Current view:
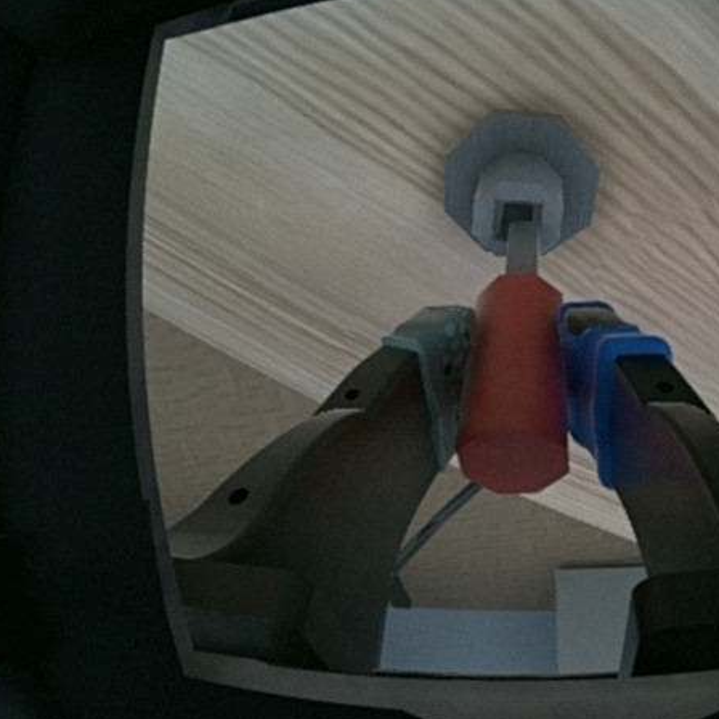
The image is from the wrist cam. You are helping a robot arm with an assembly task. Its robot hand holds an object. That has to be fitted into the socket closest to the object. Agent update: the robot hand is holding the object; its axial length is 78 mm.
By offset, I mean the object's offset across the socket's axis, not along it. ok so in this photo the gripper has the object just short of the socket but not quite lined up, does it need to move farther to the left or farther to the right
farther to the left
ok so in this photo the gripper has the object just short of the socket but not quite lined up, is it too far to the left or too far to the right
too far to the right
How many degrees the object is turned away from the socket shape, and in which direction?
9° counterclockwise
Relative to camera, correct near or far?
Near
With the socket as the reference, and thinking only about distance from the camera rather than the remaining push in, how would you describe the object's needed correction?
Closer to the camera
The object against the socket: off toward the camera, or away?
away
